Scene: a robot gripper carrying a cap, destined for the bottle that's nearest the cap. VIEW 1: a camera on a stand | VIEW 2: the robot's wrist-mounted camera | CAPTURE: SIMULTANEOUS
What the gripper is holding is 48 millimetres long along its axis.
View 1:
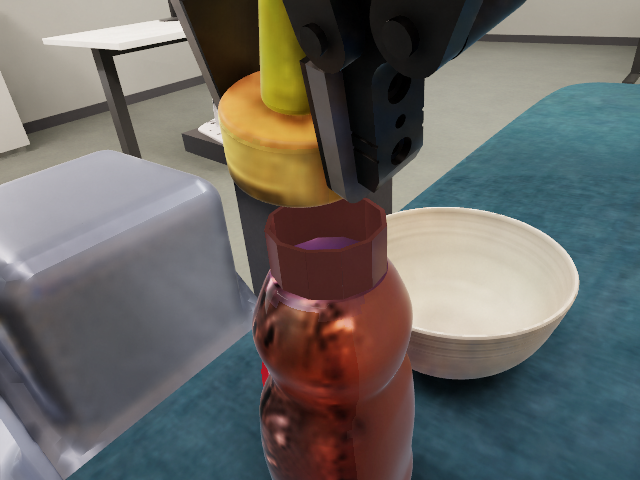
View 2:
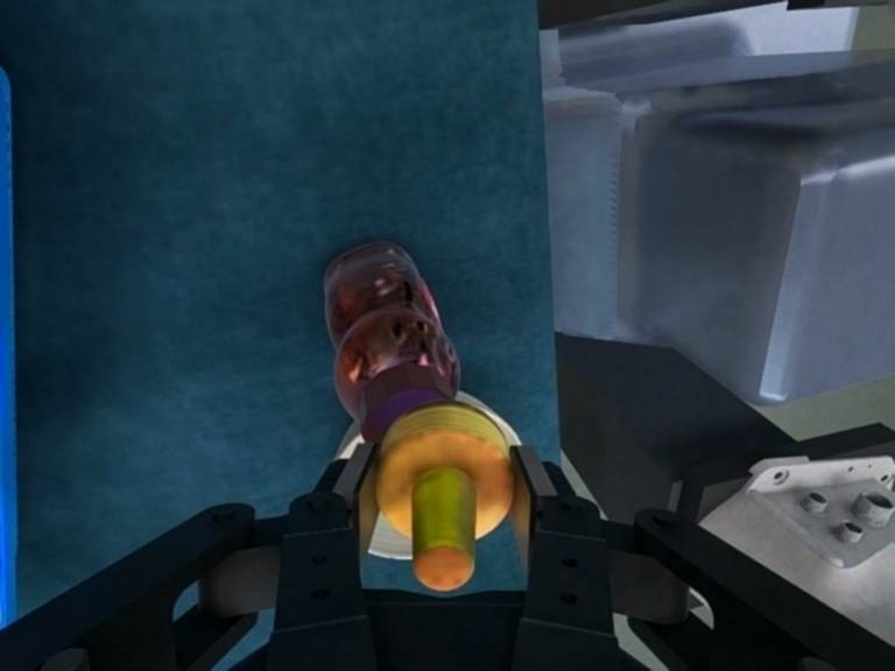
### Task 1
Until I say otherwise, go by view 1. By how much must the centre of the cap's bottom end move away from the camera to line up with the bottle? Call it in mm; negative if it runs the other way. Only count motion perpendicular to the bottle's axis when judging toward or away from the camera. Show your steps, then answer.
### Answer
View 1: leading end at (302, 161), bottle at (325, 219)
View 2: leading end at (444, 454), bottle at (412, 428)
Let g be the gap along the axis, d the offset away from view 1's camera, and s the offset to the right in view 1
s ≈ -5.1 mm
In view 1 it looks 16.6 mm out along the axis: 0.88 g + 0.48 d + 0.01 s = 16.6
In view 2 it looks 7.8 mm across the axis (right is positive): 0.63 d - 0.77 s = 7.8
Solving: g = 15.6 mm, d = 6.1 mm
=> -6.1
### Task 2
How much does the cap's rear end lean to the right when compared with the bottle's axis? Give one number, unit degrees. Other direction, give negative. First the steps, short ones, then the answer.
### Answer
Leading end at (302, 161)
30 mm back along its center line: (296, 56)
If it were straight, that would be at (290, 47)
The difference has a component of 5.7 px to the right
At about 4.18 px/mm, that's 5.7 / 4.18 = 1.4 mm
Its rear end leans asin(1.4 / 30) = 3° that way, so its leading end points to the left
=> +3
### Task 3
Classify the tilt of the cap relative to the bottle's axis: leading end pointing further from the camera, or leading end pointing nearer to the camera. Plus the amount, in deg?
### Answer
15° further
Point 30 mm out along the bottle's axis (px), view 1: (317, 115)
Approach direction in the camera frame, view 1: [0.07, 0.85, 0.51]
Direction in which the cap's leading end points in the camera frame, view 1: [0.01, 0.69, 0.72]
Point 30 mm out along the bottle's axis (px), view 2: (429, 490)
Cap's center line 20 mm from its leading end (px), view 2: (444, 493)
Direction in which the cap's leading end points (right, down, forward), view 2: [0.00, -0.34, 0.94]
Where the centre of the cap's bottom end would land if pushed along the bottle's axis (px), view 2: (434, 425)
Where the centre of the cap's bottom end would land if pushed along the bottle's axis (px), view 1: (307, 211)
